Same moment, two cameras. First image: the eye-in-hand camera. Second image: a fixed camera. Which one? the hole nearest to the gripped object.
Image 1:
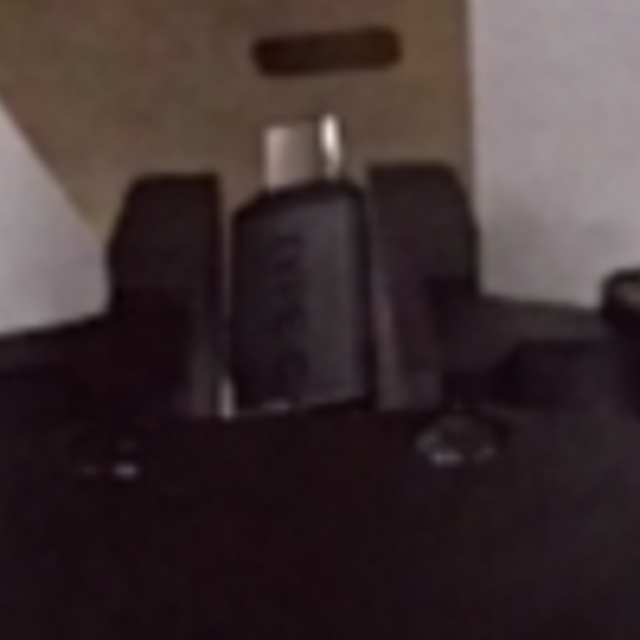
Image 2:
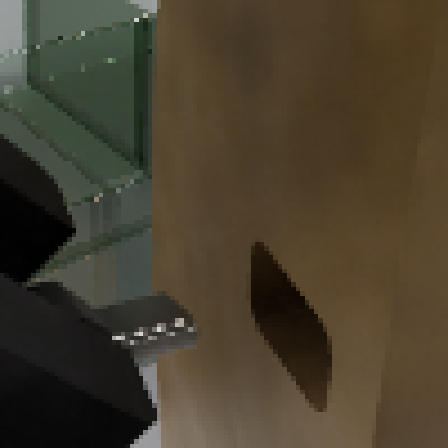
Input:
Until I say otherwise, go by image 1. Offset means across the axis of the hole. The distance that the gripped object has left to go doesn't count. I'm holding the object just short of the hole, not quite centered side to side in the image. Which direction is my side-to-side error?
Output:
Leftward.
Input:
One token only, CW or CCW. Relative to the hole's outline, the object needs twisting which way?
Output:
CW
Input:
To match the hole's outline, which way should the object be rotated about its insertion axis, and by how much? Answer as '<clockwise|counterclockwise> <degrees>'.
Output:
clockwise 19
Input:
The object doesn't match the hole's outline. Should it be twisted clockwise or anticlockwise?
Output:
clockwise
